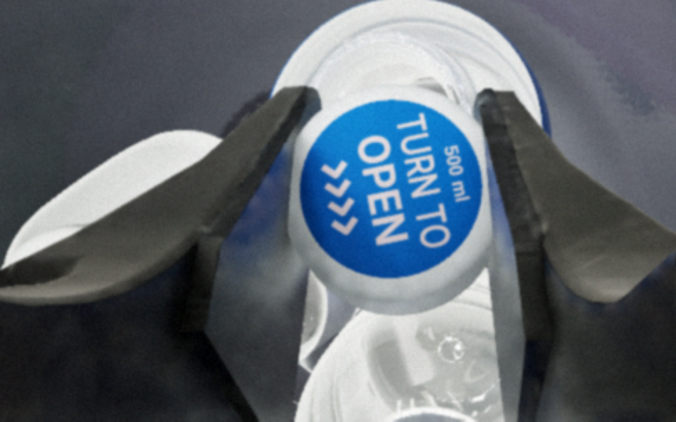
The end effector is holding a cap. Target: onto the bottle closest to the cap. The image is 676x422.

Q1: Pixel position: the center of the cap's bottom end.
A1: (398, 211)
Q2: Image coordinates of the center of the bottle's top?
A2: (383, 109)
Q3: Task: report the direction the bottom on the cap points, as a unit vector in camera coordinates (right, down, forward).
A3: [0.03, 0.27, 0.96]
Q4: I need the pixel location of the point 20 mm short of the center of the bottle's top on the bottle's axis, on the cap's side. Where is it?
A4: (368, 94)
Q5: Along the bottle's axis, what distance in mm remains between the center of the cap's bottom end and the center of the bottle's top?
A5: Hard to tell when looking along the axis: probably 0 to 11 mm. A side view would settle it.
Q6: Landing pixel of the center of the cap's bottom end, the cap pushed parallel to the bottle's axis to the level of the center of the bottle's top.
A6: (401, 211)
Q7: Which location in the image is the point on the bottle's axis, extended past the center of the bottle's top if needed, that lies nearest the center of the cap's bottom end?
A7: (378, 105)
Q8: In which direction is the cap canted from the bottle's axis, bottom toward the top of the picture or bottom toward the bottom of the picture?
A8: down
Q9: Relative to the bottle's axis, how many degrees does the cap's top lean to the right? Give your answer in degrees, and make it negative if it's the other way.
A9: 1
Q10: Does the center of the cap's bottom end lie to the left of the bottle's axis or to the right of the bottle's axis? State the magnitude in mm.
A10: right, 3 mm
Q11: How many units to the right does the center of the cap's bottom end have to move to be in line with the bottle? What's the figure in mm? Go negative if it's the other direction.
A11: -3
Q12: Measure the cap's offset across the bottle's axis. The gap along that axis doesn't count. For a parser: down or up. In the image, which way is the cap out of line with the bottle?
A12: down
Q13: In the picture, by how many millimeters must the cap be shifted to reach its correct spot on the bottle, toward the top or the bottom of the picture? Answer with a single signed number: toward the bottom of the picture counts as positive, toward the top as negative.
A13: -16 mm
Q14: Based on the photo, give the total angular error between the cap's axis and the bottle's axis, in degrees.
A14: 12 degrees
